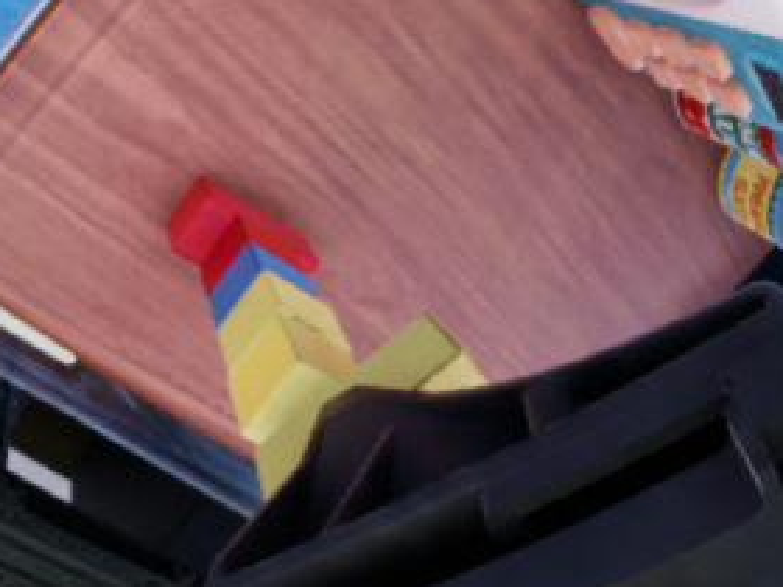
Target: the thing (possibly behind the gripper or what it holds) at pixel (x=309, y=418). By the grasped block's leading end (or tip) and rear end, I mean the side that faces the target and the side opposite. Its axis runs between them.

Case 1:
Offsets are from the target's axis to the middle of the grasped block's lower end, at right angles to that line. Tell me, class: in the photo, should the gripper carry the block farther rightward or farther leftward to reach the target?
It should carry it farther leftward.
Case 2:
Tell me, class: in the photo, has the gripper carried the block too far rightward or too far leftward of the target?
It has carried it too far rightward.
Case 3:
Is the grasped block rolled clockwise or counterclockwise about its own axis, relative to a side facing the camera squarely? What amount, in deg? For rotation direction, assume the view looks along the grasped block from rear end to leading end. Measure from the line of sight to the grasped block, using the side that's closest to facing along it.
Counterclockwise, 12 deg
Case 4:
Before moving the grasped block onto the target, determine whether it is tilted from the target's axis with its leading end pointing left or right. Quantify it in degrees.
0 deg
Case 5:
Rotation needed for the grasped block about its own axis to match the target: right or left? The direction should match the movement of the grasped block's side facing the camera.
Left
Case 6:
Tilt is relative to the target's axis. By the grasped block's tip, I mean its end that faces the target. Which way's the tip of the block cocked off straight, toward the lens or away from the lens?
Away
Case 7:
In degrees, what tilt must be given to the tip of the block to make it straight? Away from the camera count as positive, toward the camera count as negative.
-11°
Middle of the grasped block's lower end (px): (368, 415)
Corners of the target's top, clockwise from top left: (298, 360), (377, 398), (318, 469), (239, 438)
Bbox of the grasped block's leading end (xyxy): [251, 309, 481, 511]
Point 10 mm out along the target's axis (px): (318, 439)
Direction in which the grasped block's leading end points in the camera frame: [-0.22, -0.37, 0.90]
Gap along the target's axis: 10.9 mm
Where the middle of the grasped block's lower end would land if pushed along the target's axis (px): (357, 393)
